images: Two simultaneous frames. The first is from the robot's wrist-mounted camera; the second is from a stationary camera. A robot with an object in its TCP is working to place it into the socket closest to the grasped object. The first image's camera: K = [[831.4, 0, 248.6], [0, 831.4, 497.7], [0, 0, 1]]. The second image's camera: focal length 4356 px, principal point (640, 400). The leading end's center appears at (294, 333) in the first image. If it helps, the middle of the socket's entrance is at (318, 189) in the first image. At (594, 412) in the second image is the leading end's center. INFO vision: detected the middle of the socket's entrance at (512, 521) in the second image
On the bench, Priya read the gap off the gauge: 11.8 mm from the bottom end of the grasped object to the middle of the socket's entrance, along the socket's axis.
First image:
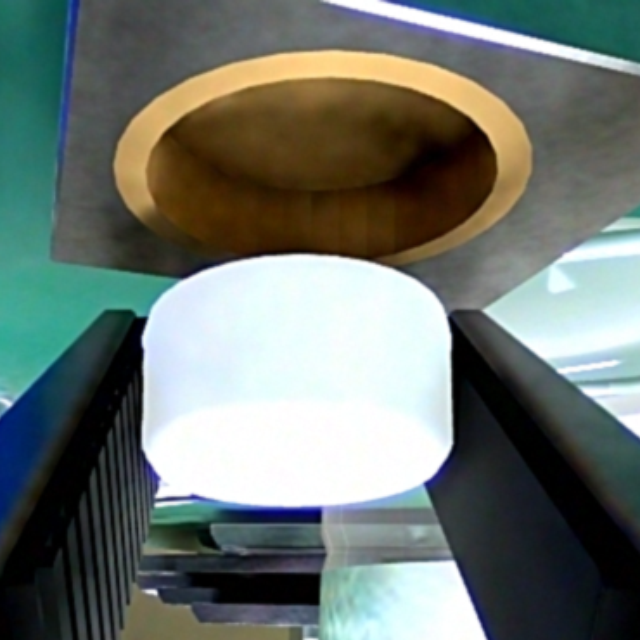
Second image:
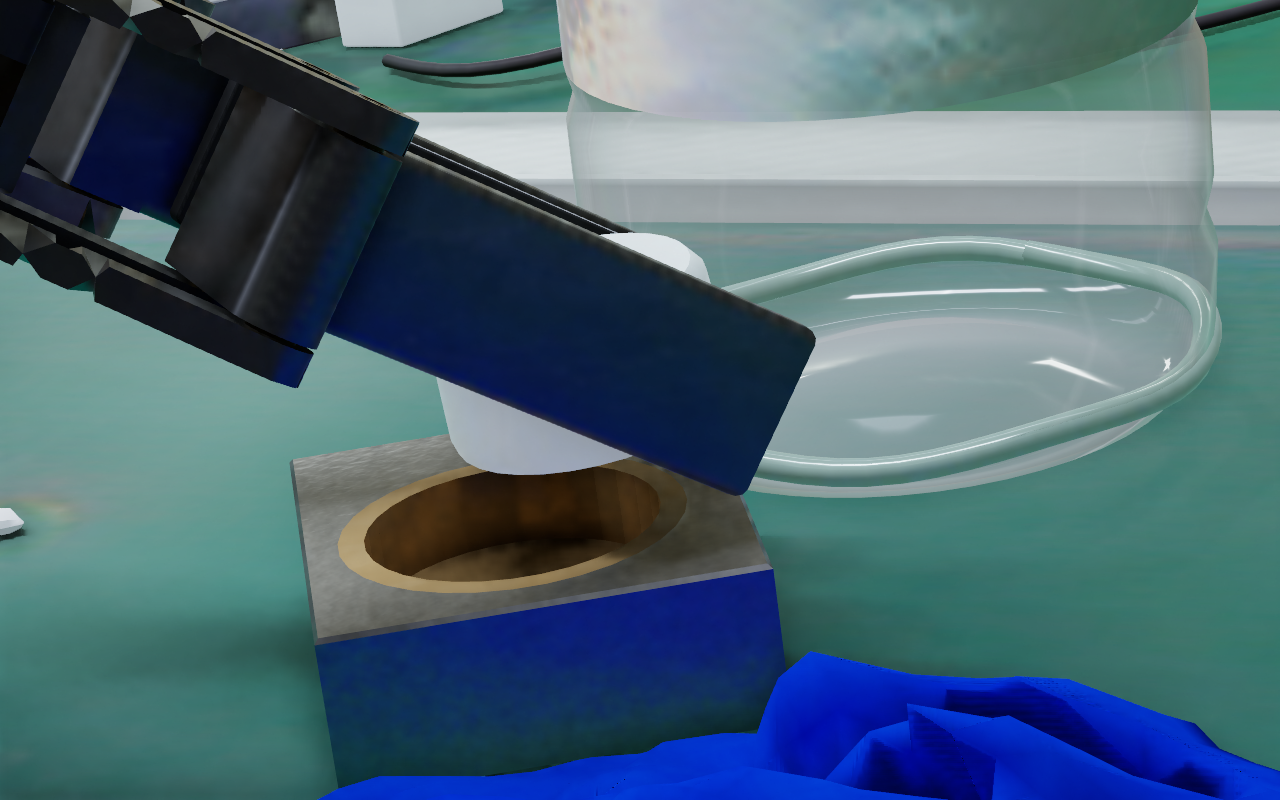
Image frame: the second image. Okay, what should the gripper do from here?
Tilt the object's back end 6 deg right, pivoting on its leading end. Shift the object 12.0 mm left and 2.2 mm toward the camera. Then push it straight in.
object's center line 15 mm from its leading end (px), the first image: (295, 453)
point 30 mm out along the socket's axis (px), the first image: (314, 464)
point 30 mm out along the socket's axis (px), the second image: (478, 292)
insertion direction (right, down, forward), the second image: [0.13, 0.93, 0.35]
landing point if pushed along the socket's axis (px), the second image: (607, 500)
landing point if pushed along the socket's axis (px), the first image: (296, 240)
